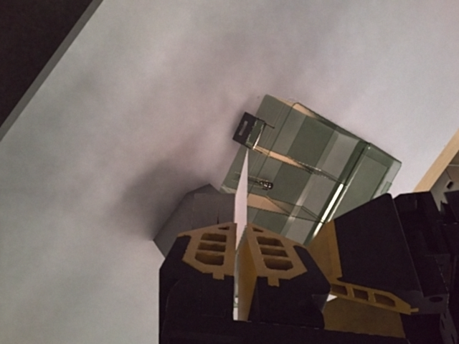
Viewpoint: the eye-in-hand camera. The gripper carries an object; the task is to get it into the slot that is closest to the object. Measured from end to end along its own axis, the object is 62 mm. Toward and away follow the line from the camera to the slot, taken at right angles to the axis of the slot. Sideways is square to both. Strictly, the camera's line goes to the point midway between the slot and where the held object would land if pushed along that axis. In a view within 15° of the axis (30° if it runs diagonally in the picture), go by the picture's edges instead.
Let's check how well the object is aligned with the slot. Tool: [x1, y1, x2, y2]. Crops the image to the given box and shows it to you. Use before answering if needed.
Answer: [150, 130, 320, 300]
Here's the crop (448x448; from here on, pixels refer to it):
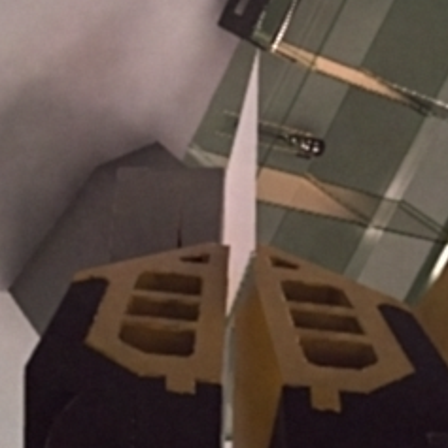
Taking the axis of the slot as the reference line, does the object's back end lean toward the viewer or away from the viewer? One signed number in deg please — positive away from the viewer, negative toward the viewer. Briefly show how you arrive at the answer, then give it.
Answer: Leading end at [224, 256]
50 mm back along its center line: [250, 170]
If it were straight, that would be at [192, 158]
The difference has a component of 29.3 px toward the viewer
At about 4.8 px/mm, that's 29.3 / 4.8 = 6.1 mm
Its back end leans asin(6.1 / 50) = 7° that way, so its leading end points away from the viewer
Answer: -7
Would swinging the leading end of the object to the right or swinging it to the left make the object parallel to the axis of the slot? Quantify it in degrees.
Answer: right, 10°
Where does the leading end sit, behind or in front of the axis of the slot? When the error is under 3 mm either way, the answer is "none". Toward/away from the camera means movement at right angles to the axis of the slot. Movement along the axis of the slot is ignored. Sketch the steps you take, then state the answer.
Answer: Leading end at [224, 256], slot at [180, 273]
Gap along the axis ≈ 30.4 mm
Pushed straight in, it lands at [238, 298]
Its miss has a component of 44.8 px toward the viewer
Scale that way ≈ 3.61 px/mm
Offset = 44.8 / 3.61 = 12.4 mm
Answer: in front
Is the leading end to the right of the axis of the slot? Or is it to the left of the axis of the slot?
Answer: right
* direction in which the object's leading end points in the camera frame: [-0.08, 0.45, 0.89]
